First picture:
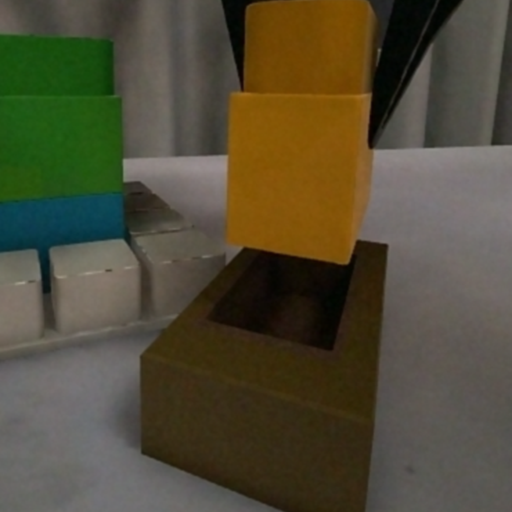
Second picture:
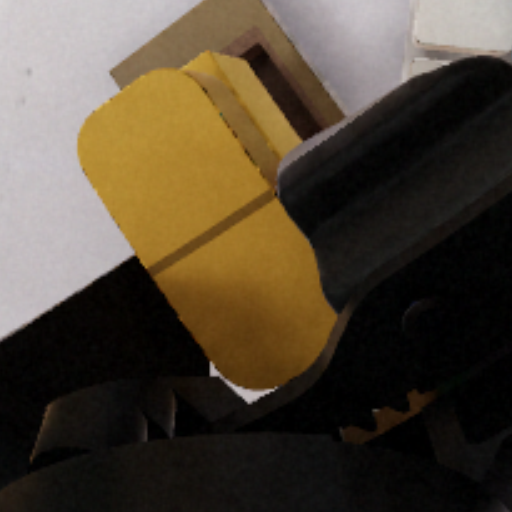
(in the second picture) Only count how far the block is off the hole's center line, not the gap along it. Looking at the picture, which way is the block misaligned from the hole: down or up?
Down
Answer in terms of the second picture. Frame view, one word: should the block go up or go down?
up
